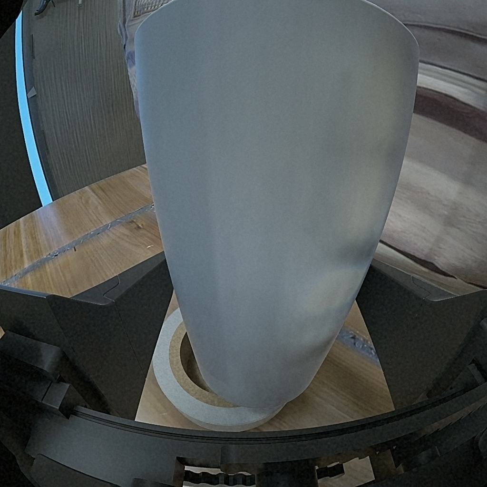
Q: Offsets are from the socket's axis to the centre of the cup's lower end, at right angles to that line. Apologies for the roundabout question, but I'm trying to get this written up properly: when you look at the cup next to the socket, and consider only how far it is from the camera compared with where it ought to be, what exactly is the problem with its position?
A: It's too close to the camera
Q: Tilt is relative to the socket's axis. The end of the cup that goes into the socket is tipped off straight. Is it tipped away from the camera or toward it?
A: toward
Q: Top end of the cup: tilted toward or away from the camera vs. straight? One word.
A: away
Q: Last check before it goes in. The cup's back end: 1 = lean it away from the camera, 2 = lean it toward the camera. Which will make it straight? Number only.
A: 2
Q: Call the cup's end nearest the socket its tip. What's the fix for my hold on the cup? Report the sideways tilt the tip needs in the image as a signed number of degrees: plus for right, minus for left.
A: -2°
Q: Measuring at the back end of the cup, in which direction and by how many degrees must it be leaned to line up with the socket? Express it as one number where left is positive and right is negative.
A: -2°
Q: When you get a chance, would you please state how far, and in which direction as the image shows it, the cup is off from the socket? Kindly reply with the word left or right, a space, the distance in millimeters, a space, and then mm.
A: right 20 mm
